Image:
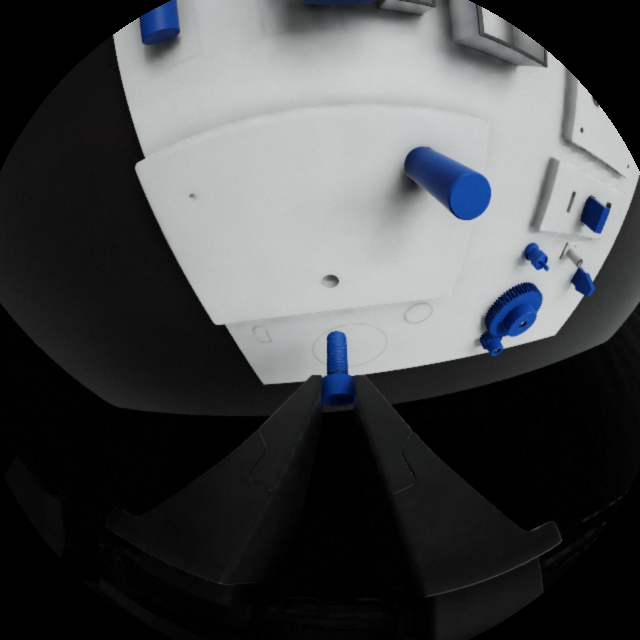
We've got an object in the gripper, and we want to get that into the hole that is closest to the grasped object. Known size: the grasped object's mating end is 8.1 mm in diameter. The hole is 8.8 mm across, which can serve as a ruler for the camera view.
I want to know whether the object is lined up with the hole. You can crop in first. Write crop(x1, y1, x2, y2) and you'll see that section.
crop(230, 210, 430, 410)
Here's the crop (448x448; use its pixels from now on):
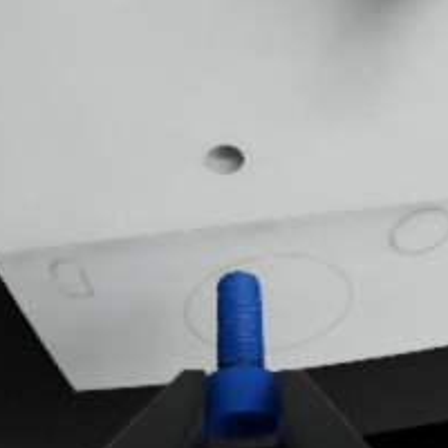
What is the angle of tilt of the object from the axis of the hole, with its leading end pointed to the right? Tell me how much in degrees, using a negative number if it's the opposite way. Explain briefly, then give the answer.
Leading end at (238, 284)
20 mm back along its center line: (241, 380)
If it were straight, that would be at (251, 379)
The difference has a component of 9.6 px to the left
At about 6.02 px/mm, that's 9.6 / 6.02 = 1.6 mm
Its rear end leans asin(1.6 / 20) = 5° that way, so its leading end points to the right
So: 5
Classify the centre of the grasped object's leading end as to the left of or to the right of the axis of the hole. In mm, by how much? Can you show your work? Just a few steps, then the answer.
Leading end at (238, 284), hole at (224, 161)
Gap along the axis ≈ 35.6 mm
Pushed straight in, it lands at (222, 161)
Its miss has a component of 2.0 px to the left
Scale that way ≈ 4.32 px/mm
Offset = 2.0 / 4.32 = 0.5 mm
So: 0.5 mm left
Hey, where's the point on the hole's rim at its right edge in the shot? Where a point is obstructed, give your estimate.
(243, 158)
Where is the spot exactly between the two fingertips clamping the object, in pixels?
(250, 382)
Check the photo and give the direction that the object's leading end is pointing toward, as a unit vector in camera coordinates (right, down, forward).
[0.02, -0.76, 0.65]
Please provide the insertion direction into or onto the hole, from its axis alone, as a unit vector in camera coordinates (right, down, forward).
[-0.06, -0.75, 0.66]
